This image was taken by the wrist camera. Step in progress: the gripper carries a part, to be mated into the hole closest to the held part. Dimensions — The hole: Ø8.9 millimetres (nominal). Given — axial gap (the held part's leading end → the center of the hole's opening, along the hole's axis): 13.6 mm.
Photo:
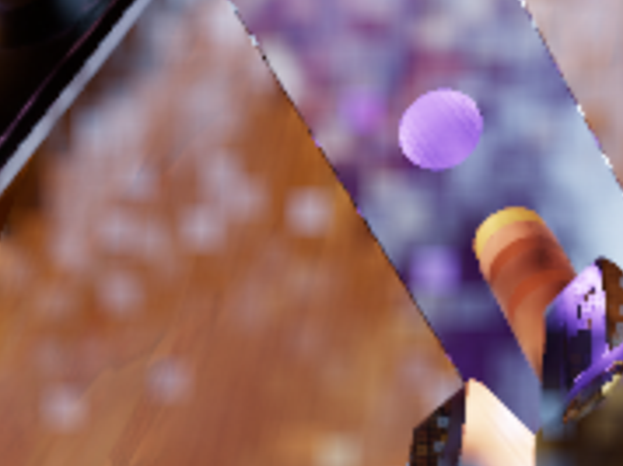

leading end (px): [509, 238]

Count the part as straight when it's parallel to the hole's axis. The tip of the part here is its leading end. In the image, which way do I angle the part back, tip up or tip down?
Tip down

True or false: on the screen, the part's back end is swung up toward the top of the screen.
False
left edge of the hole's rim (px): [399, 133]
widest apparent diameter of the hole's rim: 85 px
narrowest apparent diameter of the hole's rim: 76 px
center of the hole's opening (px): [440, 129]

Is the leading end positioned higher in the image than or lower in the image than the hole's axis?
lower
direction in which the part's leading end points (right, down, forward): [-0.24, -0.52, 0.82]
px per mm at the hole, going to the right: 9.3
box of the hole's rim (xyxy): [399, 89, 481, 169]
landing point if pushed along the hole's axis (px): [472, 186]
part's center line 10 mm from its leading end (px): [540, 293]
